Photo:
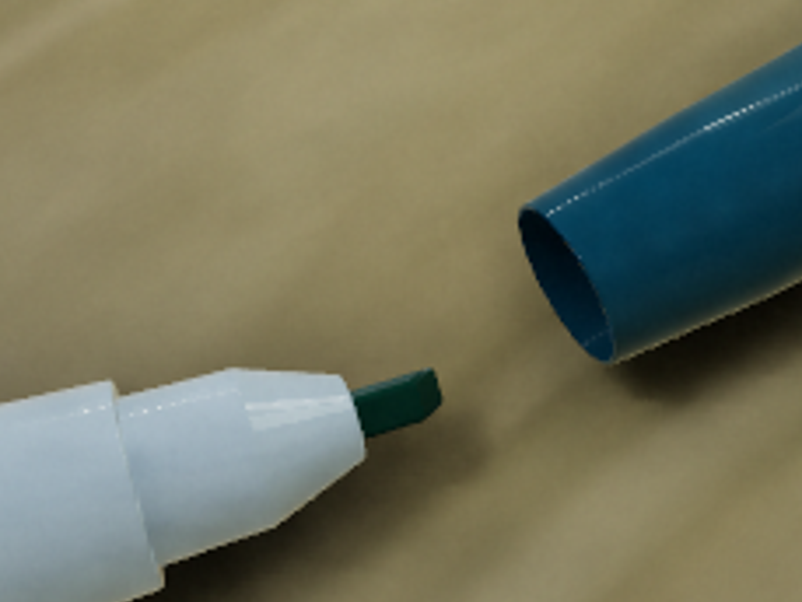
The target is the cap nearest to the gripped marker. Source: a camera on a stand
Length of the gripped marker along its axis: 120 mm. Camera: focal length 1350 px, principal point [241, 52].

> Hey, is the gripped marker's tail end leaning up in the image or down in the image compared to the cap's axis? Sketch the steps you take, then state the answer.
Leading end at [442, 386]
30 mm back along its center line: [67, 500]
If it were straight, that would be at [92, 569]
The difference has a component of 73.2 px up in the image
At about 13.77 px/mm, that's 73.2 / 13.77 = 5.3 mm
Its tail end leans asin(5.3 / 30) = 10° that way, so its leading end points down in the image
Answer: up
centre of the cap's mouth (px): [564, 284]
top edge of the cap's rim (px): [522, 210]
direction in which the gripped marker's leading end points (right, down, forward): [0.96, -0.26, 0.10]
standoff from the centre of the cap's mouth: 11.9 mm
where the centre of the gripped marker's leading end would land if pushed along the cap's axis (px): [574, 318]
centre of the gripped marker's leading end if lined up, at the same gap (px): [430, 353]
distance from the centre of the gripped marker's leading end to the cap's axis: 3.5 mm
